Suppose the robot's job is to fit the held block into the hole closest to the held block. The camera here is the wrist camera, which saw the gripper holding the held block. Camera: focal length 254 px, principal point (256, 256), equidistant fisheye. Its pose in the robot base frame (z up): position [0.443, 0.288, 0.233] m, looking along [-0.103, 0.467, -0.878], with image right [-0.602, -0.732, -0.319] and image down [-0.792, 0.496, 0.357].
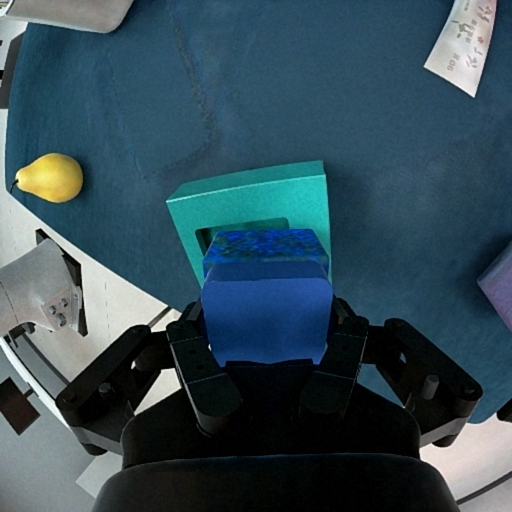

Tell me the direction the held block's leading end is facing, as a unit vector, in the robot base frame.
[0.22, 0.21, -0.95]

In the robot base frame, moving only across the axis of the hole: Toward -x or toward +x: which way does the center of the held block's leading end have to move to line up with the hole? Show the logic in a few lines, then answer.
Move to the right ≈ -13.2 mm, along [-0.71, -0.65, -0.25]
Move further from the camera ≈ 0.9 mm, along [-0.62, 0.76, -0.20]
x: -13.2 × -0.71 + 0.9 × -0.62 = 8.8 mm
Answer: +x

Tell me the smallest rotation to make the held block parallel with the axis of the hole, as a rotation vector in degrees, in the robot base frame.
[-11, -6, -4]

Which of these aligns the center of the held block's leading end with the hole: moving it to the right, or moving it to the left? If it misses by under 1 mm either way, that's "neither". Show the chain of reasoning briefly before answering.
Leading end at (265, 274), hole at (248, 262)
Gap along the axis ≈ 11.3 mm
Pushed straight in, it lands at (267, 264)
Its miss has a component of 18.3 px to the right
Scale that way ≈ 1.38 px/mm
Offset = 18.3 / 1.38 = 13.3 mm
Answer: Left

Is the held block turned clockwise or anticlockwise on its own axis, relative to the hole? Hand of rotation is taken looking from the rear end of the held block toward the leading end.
Clockwise

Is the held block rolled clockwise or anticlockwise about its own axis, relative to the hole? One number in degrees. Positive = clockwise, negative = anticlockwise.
+9

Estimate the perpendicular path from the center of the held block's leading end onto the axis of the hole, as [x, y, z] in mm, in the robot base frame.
[8.9, 9.3, 3.1]

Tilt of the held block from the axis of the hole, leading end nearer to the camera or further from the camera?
Further

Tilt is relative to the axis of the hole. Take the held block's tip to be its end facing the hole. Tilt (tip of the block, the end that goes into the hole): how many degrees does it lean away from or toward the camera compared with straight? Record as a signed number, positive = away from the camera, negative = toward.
12°

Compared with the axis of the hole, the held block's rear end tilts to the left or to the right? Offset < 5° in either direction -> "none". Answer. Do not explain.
none

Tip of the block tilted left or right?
Left

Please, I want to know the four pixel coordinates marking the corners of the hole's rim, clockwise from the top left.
(193, 229), (287, 216), (298, 290), (219, 296)
